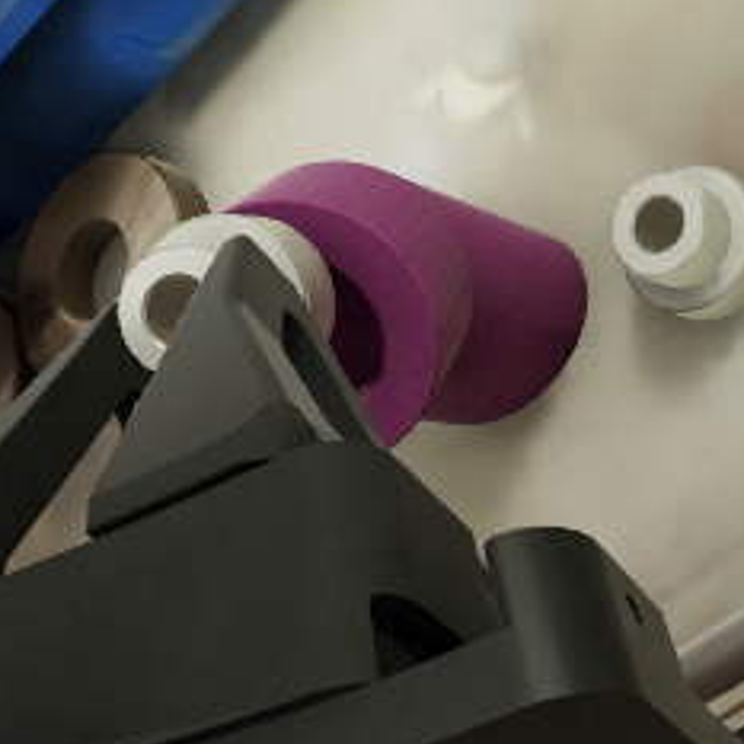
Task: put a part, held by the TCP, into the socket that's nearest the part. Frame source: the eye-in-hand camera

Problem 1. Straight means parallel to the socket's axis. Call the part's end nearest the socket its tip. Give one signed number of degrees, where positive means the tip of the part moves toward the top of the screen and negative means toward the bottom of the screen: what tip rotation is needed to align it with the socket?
16.5
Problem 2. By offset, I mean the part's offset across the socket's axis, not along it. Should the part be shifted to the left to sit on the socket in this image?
No
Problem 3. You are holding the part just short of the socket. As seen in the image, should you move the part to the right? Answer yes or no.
Yes
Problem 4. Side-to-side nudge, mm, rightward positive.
5.2 mm
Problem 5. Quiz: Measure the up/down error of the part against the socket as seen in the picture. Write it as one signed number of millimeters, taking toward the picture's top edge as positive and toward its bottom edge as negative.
+8.4 mm
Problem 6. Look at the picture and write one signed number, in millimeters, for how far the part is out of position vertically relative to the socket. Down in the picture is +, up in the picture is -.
-8.4 mm
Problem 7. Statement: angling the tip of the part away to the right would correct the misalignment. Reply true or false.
false
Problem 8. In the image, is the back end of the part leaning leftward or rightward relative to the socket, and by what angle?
Leftward, 2.2°
